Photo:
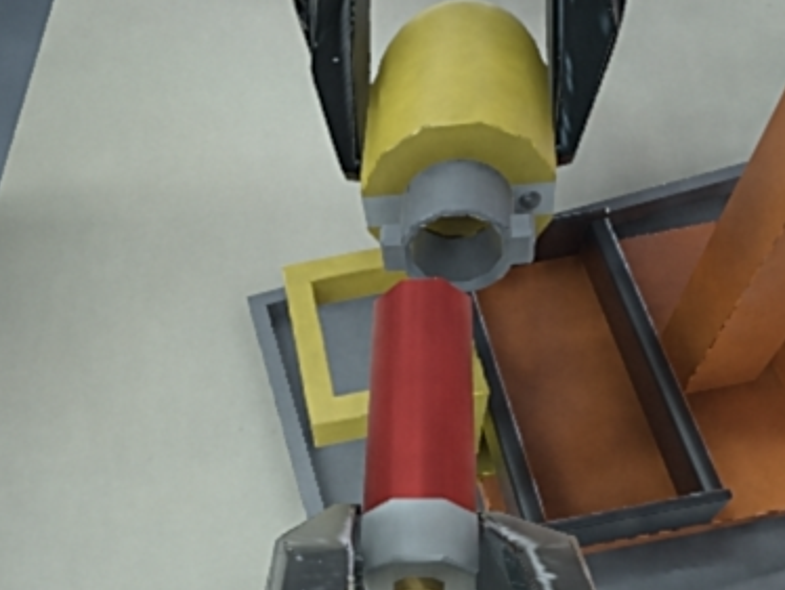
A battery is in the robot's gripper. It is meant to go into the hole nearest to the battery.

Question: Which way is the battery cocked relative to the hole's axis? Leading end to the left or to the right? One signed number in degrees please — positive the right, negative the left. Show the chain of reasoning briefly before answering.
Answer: Leading end at (422, 308)
30 mm back along its center line: (420, 484)
If it were straight, that would be at (416, 485)
The difference has a component of 4.4 px to the right
At about 7.78 px/mm, that's 4.4 / 7.78 = 0.6 mm
Its tail end leans asin(0.6 / 30) = 1° that way, so its leading end points to the left
So: -1
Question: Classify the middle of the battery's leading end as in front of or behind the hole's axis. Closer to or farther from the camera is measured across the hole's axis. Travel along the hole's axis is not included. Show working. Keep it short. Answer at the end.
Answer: Leading end at (422, 308), hole at (456, 254)
Gap along the axis ≈ 21.5 mm
Pushed straight in, it lands at (426, 207)
Its miss has a component of 47.5 px toward the viewer
Scale that way ≈ 4.55 px/mm
Offset = 47.5 / 4.55 = 10.4 mm
So: In front
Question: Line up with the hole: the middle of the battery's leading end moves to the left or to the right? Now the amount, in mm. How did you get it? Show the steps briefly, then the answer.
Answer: Leading end at (422, 308), hole at (456, 254)
Gap along the axis ≈ 21.5 mm
Pushed straight in, it lands at (426, 207)
Its miss has a component of 31.0 px to the left
Scale that way ≈ 6.04 px/mm
Offset = 31.0 / 6.04 = 5.1 mm
So: 5.1 mm right
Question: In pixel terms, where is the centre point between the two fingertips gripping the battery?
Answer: (415, 528)
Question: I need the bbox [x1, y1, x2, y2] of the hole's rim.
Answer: [408, 217, 505, 287]
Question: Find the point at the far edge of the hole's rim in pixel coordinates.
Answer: (454, 288)
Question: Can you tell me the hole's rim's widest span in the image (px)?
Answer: 98
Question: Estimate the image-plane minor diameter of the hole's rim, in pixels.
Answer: 71
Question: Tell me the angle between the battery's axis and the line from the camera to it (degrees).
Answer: 48
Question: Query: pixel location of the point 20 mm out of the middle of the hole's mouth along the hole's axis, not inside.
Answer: (455, 345)
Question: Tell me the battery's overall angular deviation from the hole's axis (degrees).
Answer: 1
